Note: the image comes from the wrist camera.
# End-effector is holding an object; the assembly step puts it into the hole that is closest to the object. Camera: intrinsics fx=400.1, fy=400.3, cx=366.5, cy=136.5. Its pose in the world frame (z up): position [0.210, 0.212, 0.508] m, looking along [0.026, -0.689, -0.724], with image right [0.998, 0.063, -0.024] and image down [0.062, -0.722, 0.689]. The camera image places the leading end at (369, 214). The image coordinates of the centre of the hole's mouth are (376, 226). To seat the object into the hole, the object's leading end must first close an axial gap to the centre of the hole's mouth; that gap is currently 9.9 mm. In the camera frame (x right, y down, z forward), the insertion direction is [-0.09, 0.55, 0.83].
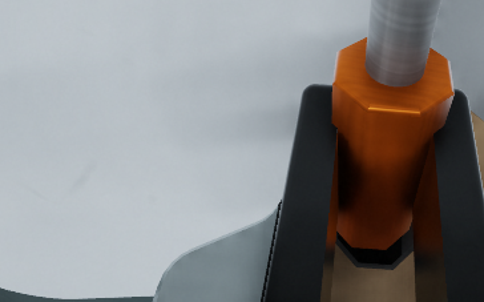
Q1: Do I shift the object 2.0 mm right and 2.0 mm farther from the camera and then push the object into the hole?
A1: No. Swing the object's back end 2.3° right and 6.2° closer to the camera, pivoting on its leading end. Then make that move, and guide it straight in.
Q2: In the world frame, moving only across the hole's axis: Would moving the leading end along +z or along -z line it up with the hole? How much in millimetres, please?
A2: -z, 1.5 mm
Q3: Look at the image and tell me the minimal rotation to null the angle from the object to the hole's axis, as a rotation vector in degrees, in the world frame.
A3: [7, 0, -1]
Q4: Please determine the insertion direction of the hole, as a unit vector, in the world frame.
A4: [-0.03, -0.98, -0.22]
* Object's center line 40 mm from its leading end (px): (394, 66)
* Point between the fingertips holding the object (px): (380, 124)
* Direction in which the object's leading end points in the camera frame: [-0.08, 0.64, 0.76]
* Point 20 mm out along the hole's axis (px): (387, 187)
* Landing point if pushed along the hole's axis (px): (365, 231)
